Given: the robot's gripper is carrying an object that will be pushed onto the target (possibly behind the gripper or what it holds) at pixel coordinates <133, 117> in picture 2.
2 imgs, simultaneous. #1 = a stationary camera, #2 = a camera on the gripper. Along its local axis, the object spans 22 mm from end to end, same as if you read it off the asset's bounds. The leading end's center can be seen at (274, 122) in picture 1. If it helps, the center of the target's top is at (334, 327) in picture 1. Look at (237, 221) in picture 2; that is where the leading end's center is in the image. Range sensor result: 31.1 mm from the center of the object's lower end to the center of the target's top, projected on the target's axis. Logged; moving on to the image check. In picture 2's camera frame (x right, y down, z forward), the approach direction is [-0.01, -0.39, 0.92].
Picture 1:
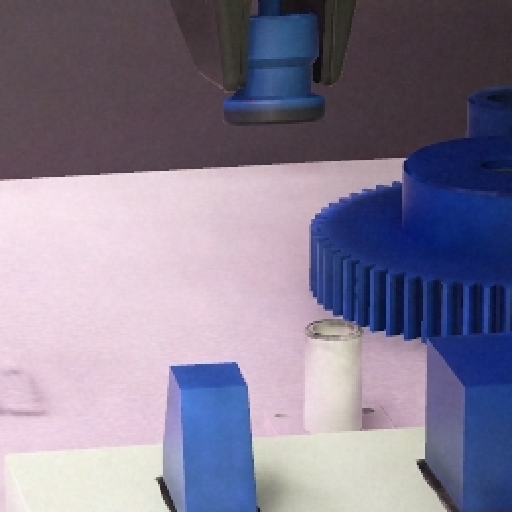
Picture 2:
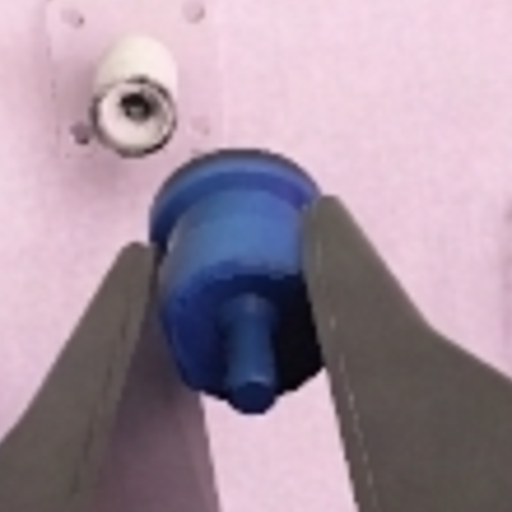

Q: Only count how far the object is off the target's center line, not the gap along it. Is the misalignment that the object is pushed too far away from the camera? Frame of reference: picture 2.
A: No

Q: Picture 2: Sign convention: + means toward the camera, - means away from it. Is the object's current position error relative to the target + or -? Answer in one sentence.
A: The error is +.

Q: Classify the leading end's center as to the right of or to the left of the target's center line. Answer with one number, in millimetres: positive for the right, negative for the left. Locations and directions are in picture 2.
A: 9

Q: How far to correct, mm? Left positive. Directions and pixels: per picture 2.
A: 9 mm
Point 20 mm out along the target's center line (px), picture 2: (130, 188)
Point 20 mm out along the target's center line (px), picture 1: (335, 193)
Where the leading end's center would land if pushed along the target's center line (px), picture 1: (274, 332)

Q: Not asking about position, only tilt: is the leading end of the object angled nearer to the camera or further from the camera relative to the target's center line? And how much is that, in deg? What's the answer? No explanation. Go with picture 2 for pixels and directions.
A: Nearer, 13°

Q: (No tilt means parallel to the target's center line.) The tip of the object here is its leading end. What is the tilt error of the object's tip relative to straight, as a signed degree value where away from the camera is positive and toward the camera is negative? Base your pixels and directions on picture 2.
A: -13°

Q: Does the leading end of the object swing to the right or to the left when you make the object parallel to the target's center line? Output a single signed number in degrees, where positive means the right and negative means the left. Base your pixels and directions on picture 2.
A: 0
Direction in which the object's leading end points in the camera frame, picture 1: [0.05, 0.99, 0.10]
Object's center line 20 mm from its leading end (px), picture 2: (251, 380)
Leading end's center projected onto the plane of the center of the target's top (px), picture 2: (225, 105)
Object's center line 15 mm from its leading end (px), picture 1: (270, 14)

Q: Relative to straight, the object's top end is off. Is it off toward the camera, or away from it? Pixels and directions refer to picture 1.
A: away

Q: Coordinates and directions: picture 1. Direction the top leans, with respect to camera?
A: Away from the camera.
